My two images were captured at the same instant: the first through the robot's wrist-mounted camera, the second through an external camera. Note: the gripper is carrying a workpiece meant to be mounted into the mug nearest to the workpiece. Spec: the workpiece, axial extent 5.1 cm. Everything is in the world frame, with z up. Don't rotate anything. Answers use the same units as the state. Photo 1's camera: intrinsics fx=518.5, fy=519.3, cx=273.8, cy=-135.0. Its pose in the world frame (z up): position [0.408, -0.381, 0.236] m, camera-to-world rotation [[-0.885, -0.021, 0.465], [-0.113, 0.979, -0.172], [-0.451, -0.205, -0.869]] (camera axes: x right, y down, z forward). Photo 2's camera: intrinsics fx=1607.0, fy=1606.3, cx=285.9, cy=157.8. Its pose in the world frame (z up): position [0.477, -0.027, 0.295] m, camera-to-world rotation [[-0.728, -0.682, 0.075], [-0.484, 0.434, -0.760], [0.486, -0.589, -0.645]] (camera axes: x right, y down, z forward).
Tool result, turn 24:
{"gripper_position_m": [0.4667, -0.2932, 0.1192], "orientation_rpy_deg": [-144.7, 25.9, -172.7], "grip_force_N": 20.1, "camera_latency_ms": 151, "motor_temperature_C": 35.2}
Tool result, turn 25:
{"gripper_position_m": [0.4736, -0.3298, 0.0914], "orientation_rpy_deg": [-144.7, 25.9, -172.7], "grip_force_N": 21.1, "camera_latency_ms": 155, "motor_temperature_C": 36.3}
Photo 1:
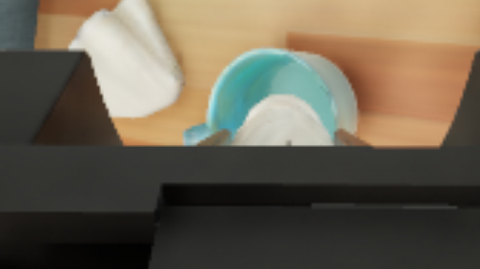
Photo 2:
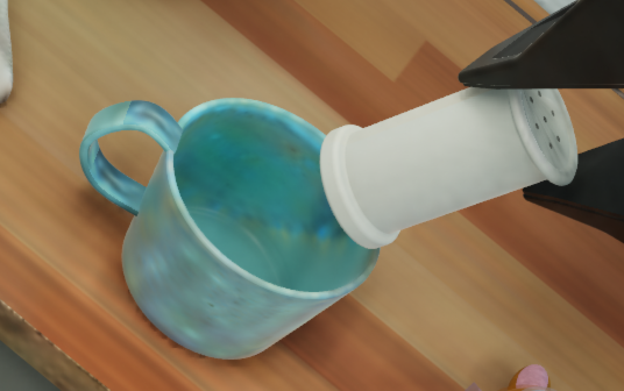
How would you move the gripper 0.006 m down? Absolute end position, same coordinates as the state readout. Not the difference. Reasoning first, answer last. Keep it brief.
Now at [0.4736, -0.3298, 0.0914]
Move by [0.0000, 0.0000, -0.0060]
x: 0.4736 + 0.0000 = 0.4736
y: -0.3298 + 0.0000 = -0.3298
z: 0.0914 - 0.0060 = 0.0854
Answer: [0.4736, -0.3298, 0.0854]
